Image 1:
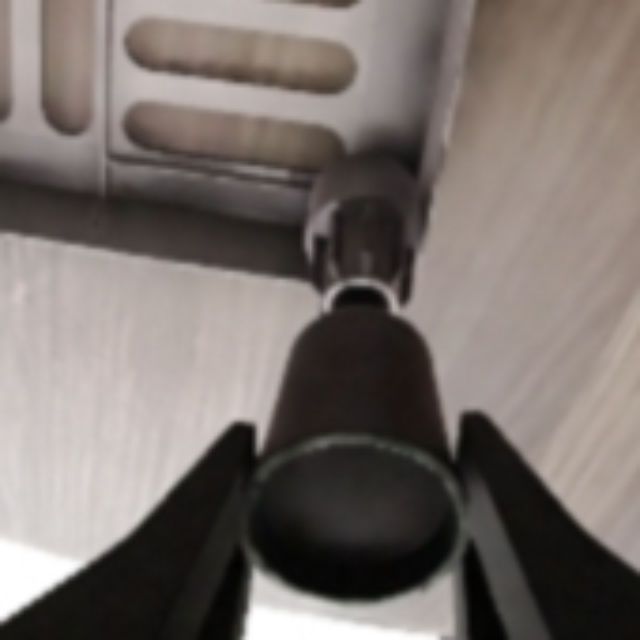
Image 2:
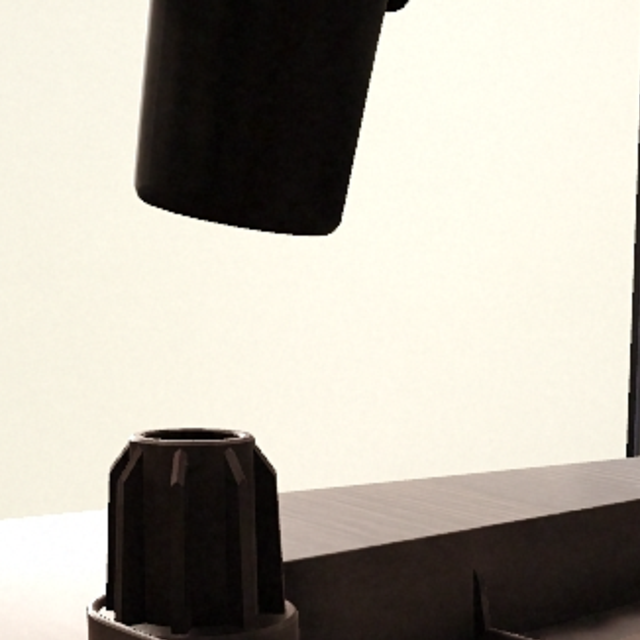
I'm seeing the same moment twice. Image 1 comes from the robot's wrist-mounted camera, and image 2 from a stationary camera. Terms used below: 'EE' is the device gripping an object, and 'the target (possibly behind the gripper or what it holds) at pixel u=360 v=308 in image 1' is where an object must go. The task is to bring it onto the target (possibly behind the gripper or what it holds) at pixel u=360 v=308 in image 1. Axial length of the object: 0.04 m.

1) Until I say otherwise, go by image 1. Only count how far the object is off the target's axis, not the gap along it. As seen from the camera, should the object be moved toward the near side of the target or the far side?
far
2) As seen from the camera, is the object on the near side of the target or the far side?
near
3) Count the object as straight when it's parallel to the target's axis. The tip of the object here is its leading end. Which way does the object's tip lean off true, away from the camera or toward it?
Away
